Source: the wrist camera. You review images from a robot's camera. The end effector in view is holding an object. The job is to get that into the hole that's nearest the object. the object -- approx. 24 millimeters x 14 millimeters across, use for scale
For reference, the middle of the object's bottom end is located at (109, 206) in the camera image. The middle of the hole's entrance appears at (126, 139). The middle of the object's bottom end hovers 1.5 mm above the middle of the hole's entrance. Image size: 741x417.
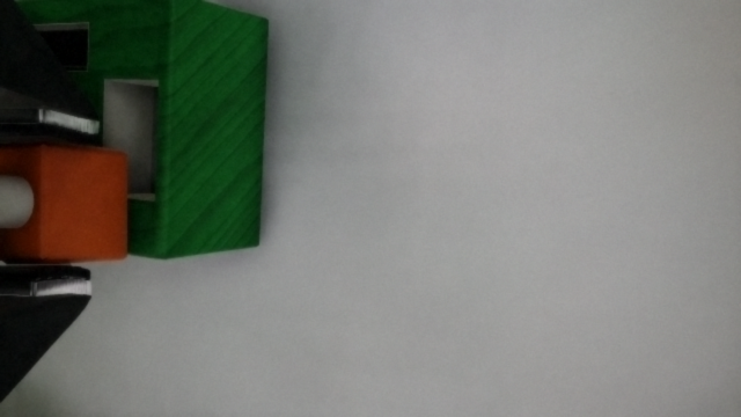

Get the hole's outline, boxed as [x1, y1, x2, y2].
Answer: [97, 77, 157, 202]
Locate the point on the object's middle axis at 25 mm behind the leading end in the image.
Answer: (12, 202)
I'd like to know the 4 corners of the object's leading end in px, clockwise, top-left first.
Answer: (88, 156), (132, 152), (132, 259), (88, 259)
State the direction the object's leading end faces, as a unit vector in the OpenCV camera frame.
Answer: [0.45, 0.03, 0.89]
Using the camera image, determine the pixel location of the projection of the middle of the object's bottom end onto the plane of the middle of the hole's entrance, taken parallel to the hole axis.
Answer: (114, 206)
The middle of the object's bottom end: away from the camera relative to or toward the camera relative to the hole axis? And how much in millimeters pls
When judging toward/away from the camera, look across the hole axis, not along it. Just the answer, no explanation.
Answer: Away, 4 mm
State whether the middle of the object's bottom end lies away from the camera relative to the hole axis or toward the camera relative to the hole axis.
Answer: Away
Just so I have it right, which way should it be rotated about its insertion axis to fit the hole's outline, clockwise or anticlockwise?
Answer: Clockwise
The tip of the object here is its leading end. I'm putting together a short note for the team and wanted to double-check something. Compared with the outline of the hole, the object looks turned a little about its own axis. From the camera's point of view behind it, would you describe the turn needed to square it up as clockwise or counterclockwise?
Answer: Clockwise
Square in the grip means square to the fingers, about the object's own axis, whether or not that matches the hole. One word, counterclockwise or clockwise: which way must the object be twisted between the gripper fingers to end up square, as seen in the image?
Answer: clockwise
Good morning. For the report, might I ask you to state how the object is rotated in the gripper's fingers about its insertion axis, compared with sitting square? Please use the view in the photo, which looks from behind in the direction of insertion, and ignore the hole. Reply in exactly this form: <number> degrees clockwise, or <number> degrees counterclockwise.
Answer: 3.5 degrees counterclockwise
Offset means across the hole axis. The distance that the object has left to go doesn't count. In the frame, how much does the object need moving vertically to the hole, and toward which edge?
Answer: 15 mm, toward the top edge
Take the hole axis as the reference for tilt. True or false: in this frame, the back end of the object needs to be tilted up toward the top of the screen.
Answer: False
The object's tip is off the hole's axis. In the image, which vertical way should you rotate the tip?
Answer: Up
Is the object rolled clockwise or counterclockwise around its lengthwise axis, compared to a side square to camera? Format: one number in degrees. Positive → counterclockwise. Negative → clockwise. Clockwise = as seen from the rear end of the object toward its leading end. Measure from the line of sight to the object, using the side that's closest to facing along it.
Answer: 3.9
